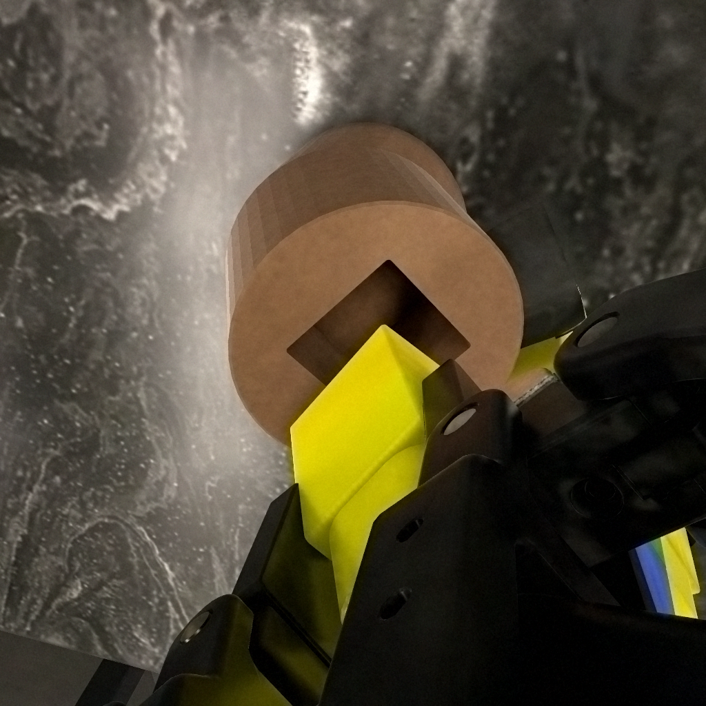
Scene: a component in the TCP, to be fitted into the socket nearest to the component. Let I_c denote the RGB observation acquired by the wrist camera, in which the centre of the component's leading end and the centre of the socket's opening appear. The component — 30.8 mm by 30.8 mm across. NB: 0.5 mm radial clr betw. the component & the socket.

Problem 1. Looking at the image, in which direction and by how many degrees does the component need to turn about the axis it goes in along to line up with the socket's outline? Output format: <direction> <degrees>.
clockwise 7

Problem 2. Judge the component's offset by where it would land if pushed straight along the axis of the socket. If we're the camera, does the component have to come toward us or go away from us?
toward us

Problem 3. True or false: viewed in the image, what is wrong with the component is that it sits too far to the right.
False

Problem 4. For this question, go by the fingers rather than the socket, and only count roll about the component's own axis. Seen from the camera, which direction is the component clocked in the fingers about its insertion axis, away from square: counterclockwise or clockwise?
counterclockwise

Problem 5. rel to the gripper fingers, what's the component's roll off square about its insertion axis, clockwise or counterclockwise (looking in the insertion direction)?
counterclockwise

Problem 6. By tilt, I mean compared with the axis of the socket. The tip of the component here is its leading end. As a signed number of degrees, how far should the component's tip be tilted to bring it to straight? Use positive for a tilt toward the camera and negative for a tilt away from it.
+5°
